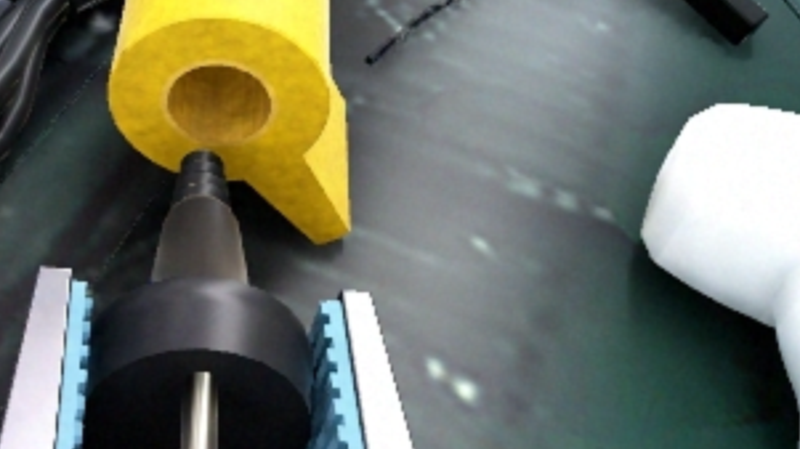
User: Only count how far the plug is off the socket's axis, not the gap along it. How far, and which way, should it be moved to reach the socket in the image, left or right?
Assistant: 2 mm right

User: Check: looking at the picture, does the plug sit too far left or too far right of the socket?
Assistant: Too far left

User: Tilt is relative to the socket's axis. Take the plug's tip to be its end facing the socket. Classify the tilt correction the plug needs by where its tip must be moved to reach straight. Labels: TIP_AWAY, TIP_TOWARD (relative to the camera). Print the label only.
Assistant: TIP_TOWARD

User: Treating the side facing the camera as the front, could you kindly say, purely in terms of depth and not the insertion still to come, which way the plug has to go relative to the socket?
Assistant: Toward the front

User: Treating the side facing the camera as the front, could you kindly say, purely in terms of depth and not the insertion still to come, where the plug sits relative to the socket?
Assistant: Behind it

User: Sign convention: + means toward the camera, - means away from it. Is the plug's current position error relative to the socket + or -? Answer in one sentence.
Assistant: The error is -.

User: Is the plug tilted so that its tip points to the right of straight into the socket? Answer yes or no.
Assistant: no

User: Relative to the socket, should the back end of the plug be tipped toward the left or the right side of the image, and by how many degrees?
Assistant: Toward the left side, 3 degrees
